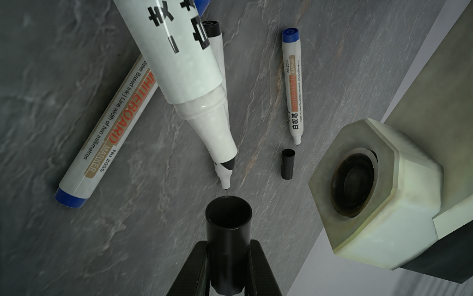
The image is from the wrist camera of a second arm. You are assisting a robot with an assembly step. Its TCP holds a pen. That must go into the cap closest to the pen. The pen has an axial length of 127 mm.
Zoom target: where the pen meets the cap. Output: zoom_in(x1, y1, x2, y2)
zoom_in(160, 40, 340, 220)
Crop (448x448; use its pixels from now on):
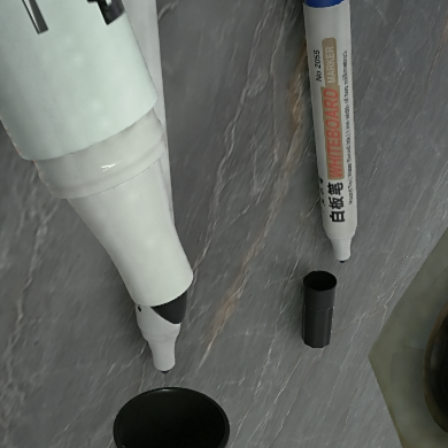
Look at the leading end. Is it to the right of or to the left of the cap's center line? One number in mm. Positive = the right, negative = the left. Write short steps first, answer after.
Leading end at (179, 321), cap at (171, 425)
Gap along the axis ≈ 15.3 mm
Pushed straight in, it lands at (178, 424)
Its miss has a component of 6.9 px to the right
Scale that way ≈ 8.32 px/mm
Offset = 6.9 / 8.32 = 0.8 mm
So: 0.8
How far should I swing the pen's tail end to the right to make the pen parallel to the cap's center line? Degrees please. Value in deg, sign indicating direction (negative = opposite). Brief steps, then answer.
Leading end at (179, 321)
30 mm back along its center line: (58, 57)
If it were straight, that would be at (181, 35)
The difference has a component of 124.1 px to the left
At about 11.71 px/mm, that's 124.1 / 11.71 = 10.6 mm
Its tail end leans asin(10.6 / 30) = 21° that way, so its leading end points to the right
So: 21
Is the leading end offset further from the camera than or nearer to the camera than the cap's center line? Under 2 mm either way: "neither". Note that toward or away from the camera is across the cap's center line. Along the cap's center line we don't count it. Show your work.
Leading end at (179, 321), cap at (171, 425)
Gap along the axis ≈ 15.3 mm
Pushed straight in, it lands at (178, 424)
Its miss has a component of 1.0 px further from the camera
Scale that way ≈ 6.01 px/mm
Offset = 1.0 / 6.01 = 0.2 mm
So: neither
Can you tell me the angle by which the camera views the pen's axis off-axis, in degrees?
56°
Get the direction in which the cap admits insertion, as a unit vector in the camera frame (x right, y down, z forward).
[-0.01, 0.85, 0.52]
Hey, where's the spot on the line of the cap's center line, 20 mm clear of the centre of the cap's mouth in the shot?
(171, 286)
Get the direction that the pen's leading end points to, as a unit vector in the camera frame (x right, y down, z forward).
[0.34, 0.80, 0.50]
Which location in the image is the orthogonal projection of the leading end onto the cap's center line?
(171, 322)
